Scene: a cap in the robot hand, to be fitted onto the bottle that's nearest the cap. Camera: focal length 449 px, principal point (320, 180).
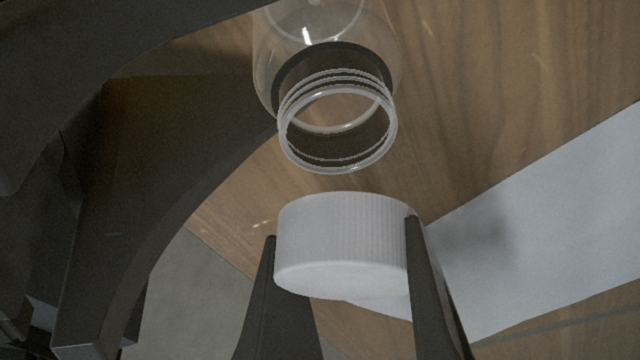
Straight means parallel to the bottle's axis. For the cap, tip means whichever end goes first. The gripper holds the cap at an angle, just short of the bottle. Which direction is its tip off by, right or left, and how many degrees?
Right, 9 degrees

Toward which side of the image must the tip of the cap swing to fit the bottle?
Left

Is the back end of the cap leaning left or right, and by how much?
Left, 9°

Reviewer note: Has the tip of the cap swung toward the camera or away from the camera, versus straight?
The tip has swung 13° toward the camera.

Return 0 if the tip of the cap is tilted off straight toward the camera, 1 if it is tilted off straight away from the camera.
0

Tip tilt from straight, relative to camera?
13° toward the camera.

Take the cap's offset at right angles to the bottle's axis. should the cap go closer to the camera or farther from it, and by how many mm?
closer to the camera, 12.7 mm

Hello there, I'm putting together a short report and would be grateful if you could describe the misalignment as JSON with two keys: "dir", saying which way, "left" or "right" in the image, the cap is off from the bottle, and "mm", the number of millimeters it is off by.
{"dir": "left", "mm": 2.1}

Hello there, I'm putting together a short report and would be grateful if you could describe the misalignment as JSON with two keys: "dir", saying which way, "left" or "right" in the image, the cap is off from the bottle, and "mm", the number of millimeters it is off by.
{"dir": "left", "mm": 2.1}

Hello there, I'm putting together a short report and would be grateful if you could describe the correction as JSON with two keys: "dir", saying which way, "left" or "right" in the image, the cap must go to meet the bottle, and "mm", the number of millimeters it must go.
{"dir": "right", "mm": 2.1}
